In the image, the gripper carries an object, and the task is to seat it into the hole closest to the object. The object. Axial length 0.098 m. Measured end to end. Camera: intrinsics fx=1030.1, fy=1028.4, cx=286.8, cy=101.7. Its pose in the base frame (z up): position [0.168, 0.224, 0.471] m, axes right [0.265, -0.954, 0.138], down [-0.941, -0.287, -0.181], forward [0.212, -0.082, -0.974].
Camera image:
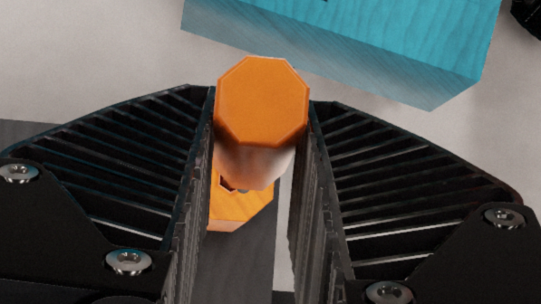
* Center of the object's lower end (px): (243, 187)
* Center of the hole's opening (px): (232, 177)
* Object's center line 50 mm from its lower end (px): (250, 153)
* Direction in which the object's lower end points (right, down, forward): [-0.07, 0.21, 0.97]
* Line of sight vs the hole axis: 8°

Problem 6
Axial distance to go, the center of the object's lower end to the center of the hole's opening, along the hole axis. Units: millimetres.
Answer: Can't tell exactly from nearly end-on: probably 5 to 33 mm. A look from the side would help.
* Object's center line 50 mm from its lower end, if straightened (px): (268, 161)
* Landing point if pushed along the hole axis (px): (236, 193)

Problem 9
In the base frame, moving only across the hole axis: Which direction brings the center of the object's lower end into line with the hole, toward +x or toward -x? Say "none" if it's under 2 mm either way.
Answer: +x

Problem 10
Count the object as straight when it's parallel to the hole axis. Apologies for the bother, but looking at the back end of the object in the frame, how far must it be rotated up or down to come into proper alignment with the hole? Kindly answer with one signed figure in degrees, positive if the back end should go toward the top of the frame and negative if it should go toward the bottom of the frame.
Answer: -2°

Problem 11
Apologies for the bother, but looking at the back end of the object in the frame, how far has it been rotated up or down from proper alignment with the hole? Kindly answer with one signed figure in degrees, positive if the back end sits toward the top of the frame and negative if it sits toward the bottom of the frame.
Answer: +2°

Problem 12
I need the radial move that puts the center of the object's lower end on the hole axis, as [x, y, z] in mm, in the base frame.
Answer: [3.7, 2.3, 0.0]

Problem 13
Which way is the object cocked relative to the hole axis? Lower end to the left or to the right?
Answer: Right

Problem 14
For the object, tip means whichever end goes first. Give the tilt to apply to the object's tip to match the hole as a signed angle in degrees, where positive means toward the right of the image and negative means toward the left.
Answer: -4°

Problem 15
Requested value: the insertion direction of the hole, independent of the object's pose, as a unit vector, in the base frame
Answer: [0.00, 0.00, -1.00]

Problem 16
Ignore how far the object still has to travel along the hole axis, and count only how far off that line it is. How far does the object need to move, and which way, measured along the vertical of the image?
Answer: 4.1 mm toward the top

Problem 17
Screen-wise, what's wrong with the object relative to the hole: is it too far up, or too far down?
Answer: It's too far down on the screen.

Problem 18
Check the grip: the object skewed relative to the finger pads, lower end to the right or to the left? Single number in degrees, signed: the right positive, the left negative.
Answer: 0
